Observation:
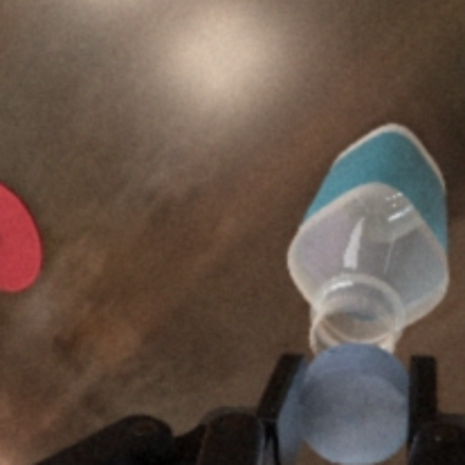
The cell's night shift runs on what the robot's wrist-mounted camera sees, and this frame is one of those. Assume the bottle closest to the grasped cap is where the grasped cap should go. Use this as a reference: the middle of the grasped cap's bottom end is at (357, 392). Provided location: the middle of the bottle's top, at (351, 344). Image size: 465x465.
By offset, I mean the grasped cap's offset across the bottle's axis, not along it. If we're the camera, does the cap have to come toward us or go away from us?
away from us

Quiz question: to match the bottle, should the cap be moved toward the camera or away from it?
Away from it

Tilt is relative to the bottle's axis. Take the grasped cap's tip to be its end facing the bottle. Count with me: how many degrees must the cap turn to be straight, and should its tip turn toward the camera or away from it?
12 degrees, toward the camera.

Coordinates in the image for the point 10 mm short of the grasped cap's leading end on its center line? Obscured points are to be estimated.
(354, 409)

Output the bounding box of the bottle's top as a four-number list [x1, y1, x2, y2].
[309, 307, 394, 377]

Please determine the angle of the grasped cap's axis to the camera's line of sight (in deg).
28

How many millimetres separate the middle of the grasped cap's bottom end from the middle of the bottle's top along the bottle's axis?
24.0 mm

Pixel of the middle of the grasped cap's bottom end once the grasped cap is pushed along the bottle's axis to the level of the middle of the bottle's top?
(366, 343)

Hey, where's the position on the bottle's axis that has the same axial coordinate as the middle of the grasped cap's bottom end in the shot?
(341, 392)
